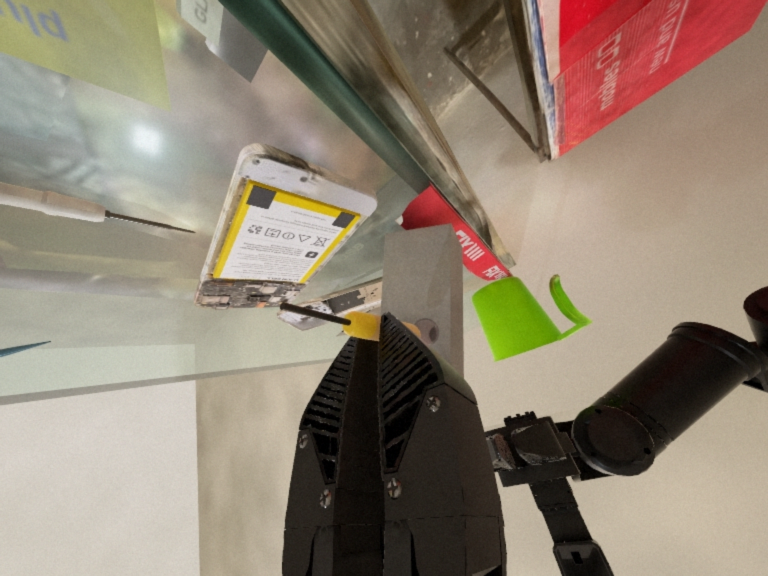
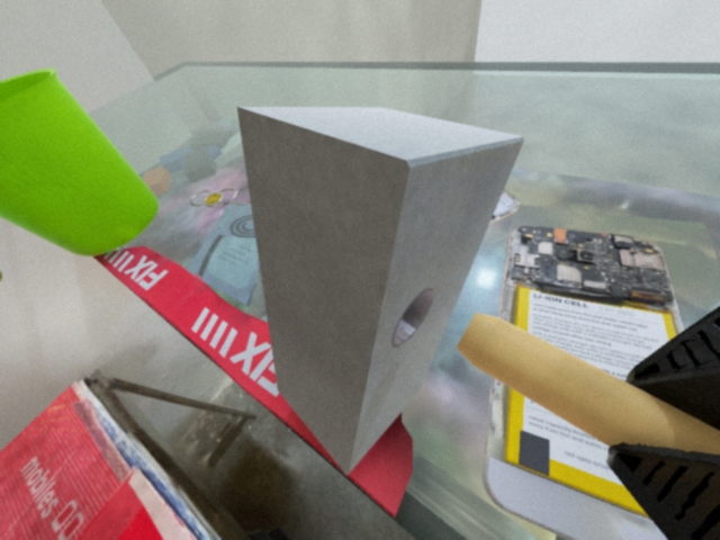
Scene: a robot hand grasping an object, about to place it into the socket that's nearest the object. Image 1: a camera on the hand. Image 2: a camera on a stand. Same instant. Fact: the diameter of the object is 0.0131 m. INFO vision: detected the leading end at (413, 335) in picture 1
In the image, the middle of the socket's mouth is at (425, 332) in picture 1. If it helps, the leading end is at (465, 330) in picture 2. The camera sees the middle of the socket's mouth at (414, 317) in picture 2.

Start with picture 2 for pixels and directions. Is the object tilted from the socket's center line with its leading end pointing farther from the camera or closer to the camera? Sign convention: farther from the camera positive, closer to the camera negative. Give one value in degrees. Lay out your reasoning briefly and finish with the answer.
Leading end at (465, 330)
30 mm back along its center line: (608, 408)
If it were straight, that would be at (610, 421)
The difference has a component of 6.8 px farther from the camera
At about 2.0 px/mm, that's 6.8 / 2.0 = 3.4 mm
Its tail end leans asin(3.4 / 30) = 7° that way, so its leading end points closer to the camera
Answer: -7

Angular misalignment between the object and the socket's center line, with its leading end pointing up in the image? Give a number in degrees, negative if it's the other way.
-4
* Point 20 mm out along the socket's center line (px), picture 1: (415, 330)
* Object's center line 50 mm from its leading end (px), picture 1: (365, 326)
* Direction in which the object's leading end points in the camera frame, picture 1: [0.55, 0.24, 0.80]
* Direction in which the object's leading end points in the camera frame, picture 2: [-0.80, -0.44, 0.41]
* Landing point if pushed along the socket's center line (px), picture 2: (424, 303)
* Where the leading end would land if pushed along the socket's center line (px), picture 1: (419, 336)

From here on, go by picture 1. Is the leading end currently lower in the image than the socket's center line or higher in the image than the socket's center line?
Lower

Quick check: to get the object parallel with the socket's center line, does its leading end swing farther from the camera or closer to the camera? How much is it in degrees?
Farther, 8 deg

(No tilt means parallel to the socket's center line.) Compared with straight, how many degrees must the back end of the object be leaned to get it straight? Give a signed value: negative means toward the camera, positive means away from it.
-8°
